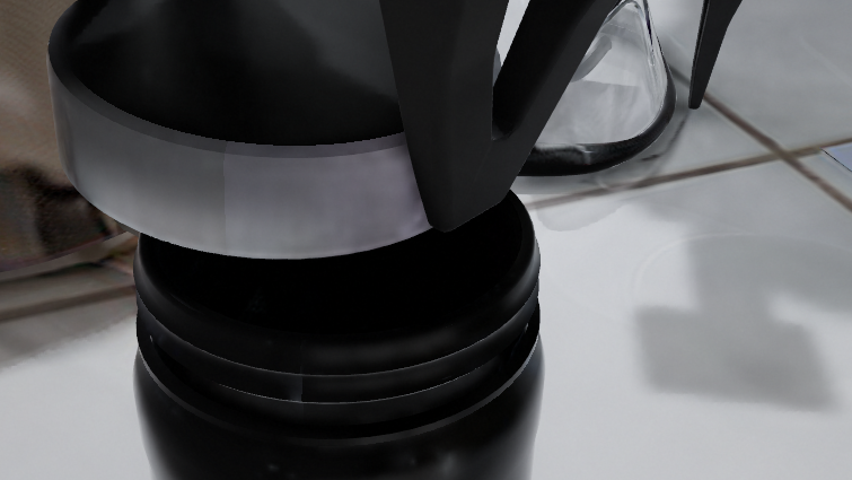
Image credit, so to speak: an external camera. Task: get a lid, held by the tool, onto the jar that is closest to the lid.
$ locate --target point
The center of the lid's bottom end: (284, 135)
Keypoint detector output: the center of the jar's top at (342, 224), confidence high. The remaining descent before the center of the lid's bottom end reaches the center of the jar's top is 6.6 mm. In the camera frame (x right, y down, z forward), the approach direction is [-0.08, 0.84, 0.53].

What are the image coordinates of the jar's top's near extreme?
(351, 346)
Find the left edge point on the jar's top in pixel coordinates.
(136, 231)
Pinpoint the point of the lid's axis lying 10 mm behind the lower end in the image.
(284, 78)
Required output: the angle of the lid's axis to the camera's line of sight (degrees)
59
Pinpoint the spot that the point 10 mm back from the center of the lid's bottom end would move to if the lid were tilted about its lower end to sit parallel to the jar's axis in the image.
(281, 77)
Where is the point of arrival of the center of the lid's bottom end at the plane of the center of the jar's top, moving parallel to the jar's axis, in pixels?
(285, 172)
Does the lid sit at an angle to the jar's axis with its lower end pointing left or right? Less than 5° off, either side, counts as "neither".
neither
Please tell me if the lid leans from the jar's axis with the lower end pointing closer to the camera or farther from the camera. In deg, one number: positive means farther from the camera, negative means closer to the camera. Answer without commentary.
3
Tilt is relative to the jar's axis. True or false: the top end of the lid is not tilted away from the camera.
True
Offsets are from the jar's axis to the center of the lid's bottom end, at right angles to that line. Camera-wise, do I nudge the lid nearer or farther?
nearer
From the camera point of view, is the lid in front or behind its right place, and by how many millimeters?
Behind, 16 mm
